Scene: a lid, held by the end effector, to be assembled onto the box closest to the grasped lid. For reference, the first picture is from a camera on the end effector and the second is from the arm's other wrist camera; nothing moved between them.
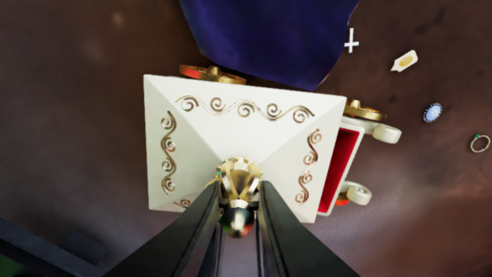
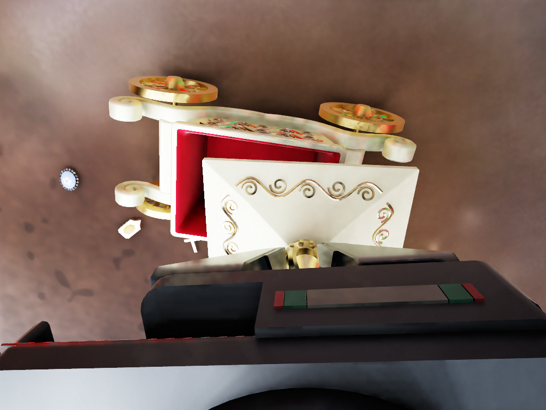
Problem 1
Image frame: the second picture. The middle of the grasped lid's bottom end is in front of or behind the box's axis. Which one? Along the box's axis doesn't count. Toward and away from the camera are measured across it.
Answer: behind
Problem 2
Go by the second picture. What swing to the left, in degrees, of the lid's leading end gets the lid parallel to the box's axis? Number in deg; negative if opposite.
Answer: 1
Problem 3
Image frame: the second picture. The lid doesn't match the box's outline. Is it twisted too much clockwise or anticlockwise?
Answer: anticlockwise
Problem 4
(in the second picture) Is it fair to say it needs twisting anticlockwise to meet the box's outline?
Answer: No
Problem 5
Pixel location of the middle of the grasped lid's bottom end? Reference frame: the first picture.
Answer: [239, 155]
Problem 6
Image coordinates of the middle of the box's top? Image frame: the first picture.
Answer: [281, 162]
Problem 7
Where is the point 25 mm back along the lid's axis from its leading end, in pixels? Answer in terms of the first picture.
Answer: [238, 179]
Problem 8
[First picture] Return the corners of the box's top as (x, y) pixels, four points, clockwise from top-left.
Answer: [224, 95], [367, 128], [328, 217], [204, 193]
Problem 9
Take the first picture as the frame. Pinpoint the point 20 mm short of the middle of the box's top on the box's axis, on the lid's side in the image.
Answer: [287, 177]
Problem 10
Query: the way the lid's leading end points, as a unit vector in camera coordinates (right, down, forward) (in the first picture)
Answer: [-0.01, -0.34, 0.94]
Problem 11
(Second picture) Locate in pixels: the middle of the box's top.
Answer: [252, 195]
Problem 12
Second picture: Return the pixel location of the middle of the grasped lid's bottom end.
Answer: [303, 233]
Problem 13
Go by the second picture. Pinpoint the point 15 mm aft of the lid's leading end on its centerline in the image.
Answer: [304, 249]
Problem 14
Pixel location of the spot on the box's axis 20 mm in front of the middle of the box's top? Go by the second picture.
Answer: [248, 212]
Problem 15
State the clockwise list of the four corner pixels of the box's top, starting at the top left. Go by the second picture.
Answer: [171, 121], [348, 148], [321, 258], [169, 236]
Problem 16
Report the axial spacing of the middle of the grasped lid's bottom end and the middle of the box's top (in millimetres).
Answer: 20.0
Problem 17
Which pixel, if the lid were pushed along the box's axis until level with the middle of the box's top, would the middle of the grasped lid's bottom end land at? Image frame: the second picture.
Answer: [302, 214]
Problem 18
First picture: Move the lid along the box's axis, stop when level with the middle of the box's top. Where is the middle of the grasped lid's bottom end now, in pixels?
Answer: [240, 143]
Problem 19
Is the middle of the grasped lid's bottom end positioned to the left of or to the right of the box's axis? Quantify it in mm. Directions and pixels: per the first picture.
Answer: 24.1 mm left
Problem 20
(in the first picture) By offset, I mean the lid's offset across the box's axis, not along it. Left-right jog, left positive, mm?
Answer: -24.1 mm
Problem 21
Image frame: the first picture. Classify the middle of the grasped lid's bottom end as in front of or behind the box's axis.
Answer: in front
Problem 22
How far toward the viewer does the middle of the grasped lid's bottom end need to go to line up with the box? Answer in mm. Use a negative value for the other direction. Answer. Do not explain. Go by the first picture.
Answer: -17.8
